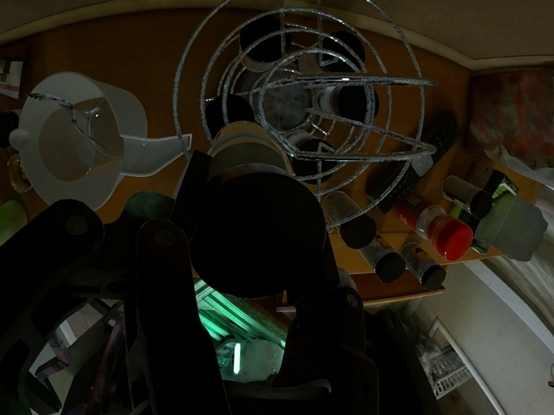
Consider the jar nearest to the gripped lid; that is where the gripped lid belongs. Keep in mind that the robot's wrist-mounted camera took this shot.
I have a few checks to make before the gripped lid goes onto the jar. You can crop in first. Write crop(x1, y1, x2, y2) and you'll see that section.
crop(170, 100, 420, 350)
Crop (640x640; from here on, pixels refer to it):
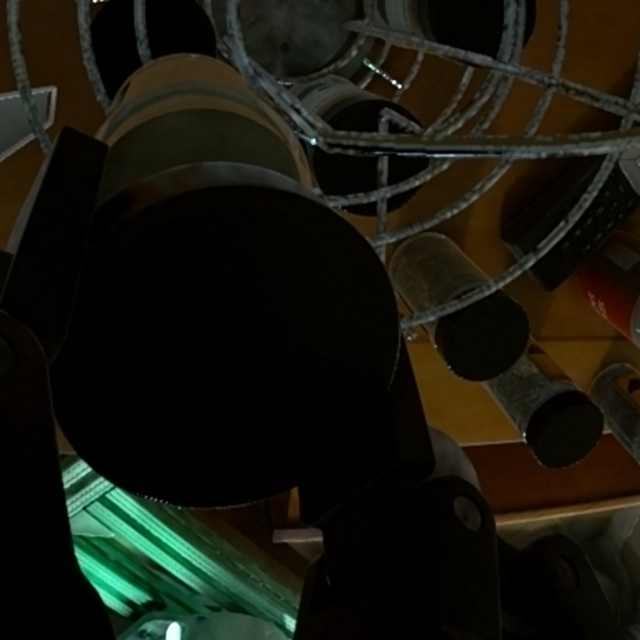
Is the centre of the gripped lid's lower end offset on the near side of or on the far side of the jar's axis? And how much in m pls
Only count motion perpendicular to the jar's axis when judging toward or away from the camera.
Far side, 0.006 m
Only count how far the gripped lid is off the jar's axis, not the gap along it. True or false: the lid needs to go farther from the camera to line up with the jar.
False
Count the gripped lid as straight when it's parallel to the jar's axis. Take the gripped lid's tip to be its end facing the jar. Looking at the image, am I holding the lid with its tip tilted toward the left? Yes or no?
Yes
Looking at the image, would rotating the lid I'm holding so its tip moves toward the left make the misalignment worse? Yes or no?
Yes
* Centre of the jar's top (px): (196, 205)
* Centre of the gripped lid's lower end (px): (211, 324)
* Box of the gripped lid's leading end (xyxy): [45, 162, 365, 458]
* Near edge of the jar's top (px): (183, 104)
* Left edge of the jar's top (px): (95, 219)
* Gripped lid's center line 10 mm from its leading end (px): (227, 358)
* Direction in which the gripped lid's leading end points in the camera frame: [-0.27, -0.36, 0.89]
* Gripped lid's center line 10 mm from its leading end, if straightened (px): (217, 361)
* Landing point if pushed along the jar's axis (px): (199, 233)
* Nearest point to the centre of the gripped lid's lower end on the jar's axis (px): (207, 287)
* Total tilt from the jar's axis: 7.2°
